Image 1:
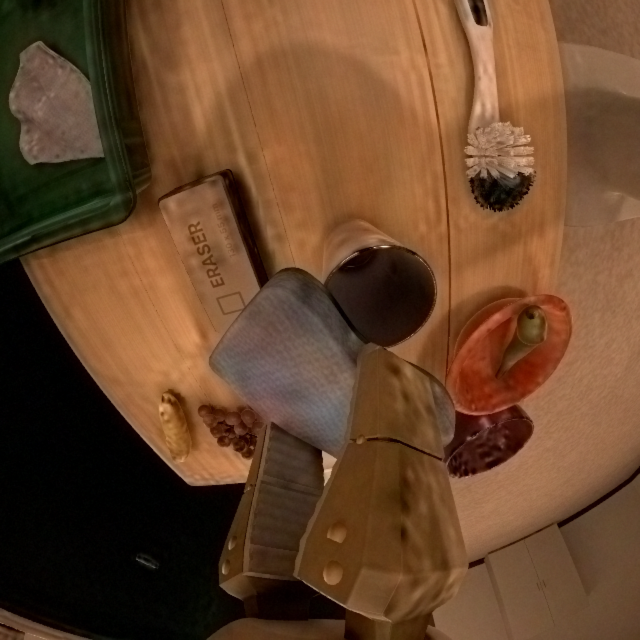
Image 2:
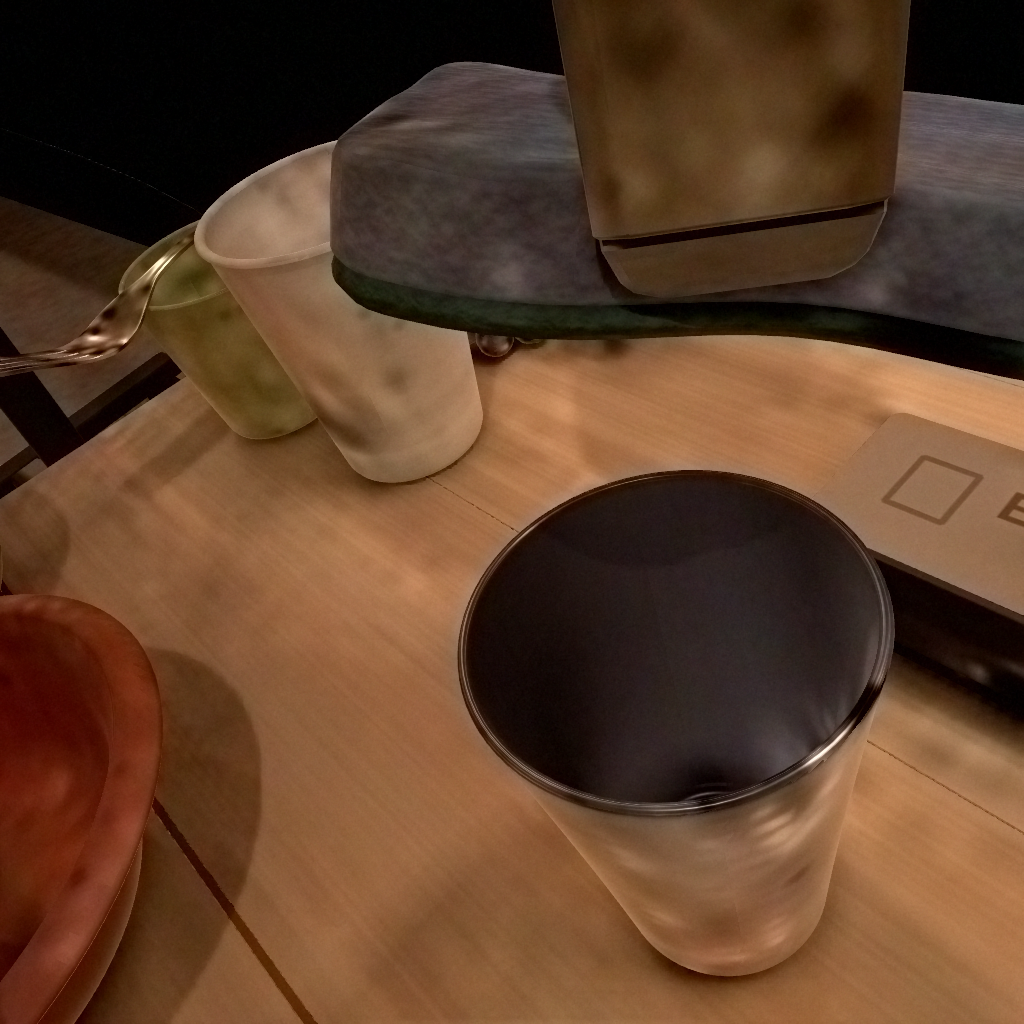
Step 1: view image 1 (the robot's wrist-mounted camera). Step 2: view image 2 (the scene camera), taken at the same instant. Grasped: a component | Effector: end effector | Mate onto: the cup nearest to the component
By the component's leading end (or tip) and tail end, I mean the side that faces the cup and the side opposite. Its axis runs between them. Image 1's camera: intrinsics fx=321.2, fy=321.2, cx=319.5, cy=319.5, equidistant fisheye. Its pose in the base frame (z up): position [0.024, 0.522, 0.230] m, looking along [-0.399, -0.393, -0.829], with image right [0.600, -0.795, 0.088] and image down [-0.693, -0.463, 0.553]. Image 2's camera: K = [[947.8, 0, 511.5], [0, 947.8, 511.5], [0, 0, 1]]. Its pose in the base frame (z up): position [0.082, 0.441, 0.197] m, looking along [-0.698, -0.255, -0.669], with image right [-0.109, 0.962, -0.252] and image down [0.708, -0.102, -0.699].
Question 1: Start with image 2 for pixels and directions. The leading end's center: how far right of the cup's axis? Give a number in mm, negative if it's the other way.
20
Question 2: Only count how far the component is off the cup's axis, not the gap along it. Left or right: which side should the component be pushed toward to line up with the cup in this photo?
left
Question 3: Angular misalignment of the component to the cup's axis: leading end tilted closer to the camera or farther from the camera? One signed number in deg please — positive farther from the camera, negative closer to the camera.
-10
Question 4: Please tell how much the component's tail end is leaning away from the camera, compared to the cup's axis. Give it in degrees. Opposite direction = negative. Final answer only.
10
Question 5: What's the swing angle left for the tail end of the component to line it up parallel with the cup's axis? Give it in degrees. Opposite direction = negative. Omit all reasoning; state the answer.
16
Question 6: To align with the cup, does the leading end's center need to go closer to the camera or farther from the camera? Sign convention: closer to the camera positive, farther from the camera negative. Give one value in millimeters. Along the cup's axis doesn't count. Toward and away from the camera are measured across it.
27
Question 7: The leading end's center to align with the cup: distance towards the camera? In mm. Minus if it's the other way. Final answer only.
27
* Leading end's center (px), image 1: [339, 378]
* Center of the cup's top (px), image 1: [380, 303]
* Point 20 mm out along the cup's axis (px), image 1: [389, 321]
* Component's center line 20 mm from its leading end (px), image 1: [331, 408]
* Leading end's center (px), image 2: [730, 263]
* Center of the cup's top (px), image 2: [662, 614]
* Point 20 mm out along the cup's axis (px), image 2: [643, 536]
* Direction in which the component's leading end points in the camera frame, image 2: [-0.04, 0.82, 0.57]
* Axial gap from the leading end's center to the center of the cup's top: 49 mm
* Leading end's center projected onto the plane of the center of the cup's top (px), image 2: [755, 489]
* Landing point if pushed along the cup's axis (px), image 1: [328, 322]
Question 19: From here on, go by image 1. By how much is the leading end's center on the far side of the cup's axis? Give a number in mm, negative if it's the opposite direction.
1
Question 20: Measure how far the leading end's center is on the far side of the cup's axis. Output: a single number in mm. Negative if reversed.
1
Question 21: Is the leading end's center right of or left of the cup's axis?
Left
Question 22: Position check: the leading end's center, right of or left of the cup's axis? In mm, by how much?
Left, 34 mm
